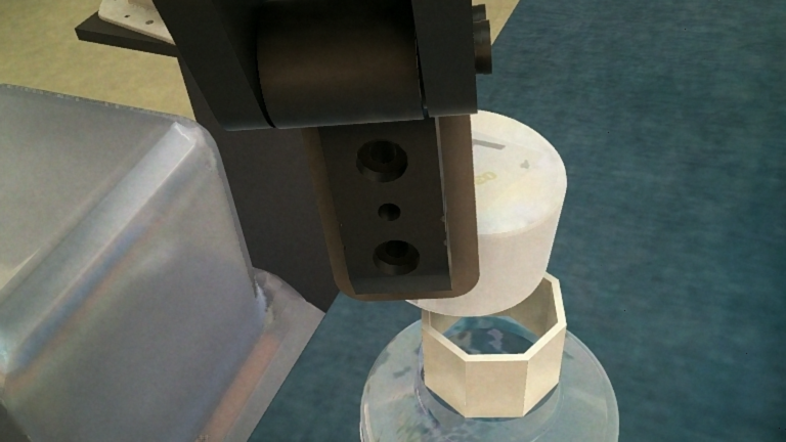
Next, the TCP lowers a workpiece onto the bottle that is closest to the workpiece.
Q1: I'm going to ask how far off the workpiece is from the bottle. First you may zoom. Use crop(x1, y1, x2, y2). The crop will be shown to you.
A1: crop(300, 92, 650, 442)
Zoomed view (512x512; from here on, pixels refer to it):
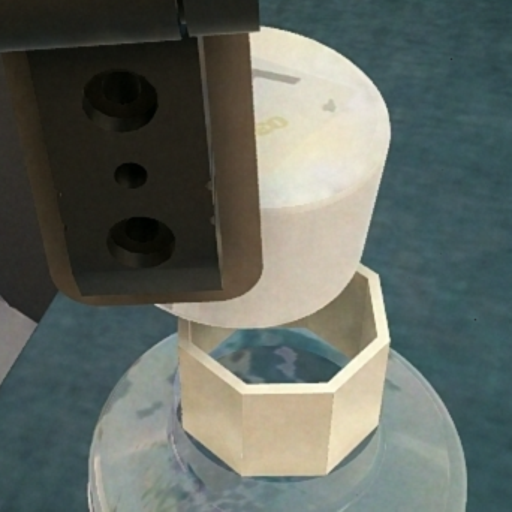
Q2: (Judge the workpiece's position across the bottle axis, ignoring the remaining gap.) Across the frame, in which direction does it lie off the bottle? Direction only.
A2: left
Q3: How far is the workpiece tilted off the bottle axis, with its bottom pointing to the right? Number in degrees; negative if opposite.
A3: -6
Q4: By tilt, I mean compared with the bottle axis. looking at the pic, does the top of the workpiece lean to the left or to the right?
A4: right
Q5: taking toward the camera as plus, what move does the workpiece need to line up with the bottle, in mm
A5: +8.3 mm
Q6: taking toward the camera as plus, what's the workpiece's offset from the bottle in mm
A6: -8.3 mm
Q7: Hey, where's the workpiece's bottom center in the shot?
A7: [230, 233]
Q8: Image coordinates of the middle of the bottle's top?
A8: [280, 309]
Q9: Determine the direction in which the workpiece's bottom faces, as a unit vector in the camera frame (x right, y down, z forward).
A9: [-0.03, 0.72, 0.69]
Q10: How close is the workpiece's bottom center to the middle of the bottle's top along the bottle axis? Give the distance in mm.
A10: 5.0 mm
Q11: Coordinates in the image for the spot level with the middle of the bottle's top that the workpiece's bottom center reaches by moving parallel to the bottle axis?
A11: [231, 260]
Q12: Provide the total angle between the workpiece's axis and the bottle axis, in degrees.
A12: 6
